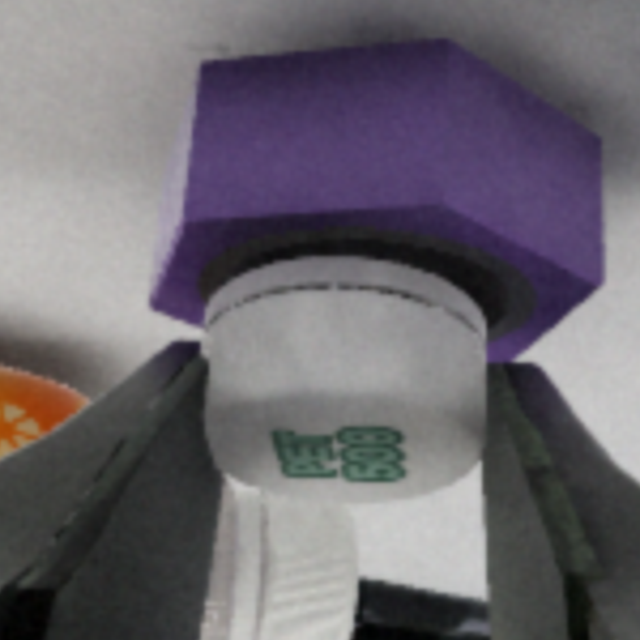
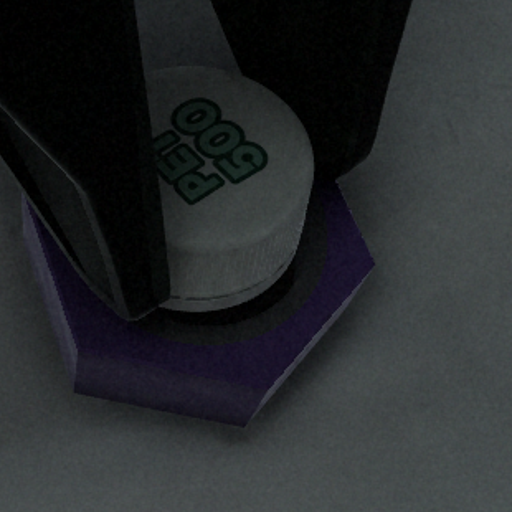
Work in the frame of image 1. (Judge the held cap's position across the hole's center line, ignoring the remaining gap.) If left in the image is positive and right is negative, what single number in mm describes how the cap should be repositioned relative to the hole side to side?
-2.1 mm
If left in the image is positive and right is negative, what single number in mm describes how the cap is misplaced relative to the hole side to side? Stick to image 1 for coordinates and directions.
+2.1 mm
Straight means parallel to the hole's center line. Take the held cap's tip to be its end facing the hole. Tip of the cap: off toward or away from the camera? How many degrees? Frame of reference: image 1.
Away, 8°
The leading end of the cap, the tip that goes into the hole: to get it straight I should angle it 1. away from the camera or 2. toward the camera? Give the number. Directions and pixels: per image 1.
2
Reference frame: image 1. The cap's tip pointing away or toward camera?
away
